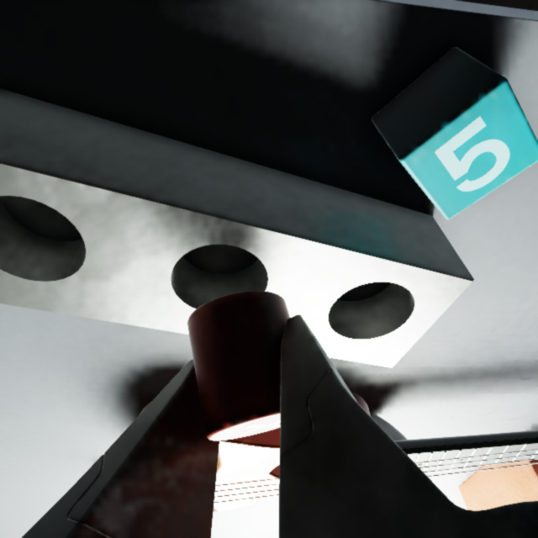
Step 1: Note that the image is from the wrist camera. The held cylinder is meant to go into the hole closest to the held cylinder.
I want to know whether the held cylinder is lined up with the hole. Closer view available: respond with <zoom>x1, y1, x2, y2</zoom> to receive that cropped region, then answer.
<zoom>90, 180, 420, 510</zoom>
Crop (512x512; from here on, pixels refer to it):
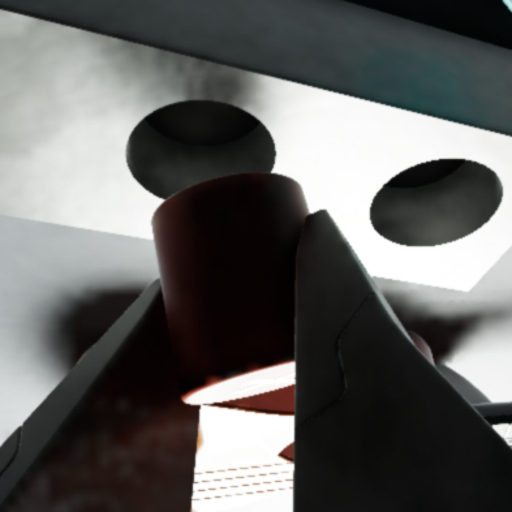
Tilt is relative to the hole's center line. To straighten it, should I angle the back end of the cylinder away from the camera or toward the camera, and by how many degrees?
Toward the camera, 19 degrees
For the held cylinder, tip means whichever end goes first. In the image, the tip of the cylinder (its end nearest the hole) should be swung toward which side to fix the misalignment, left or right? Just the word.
right
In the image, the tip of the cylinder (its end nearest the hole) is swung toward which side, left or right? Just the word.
left
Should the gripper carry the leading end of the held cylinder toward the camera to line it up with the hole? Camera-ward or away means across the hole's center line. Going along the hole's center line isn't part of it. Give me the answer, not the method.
Yes
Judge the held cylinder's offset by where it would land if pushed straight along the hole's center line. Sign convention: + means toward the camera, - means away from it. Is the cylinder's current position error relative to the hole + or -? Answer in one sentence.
The error is -.
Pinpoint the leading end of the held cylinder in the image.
(227, 205)
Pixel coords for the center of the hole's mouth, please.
(201, 157)
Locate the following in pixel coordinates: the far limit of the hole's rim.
(201, 207)
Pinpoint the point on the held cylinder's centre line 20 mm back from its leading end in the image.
(251, 309)
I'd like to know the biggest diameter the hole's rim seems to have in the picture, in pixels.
151 px
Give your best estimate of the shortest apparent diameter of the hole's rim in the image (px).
107 px
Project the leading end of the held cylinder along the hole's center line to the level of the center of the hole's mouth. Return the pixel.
(227, 164)
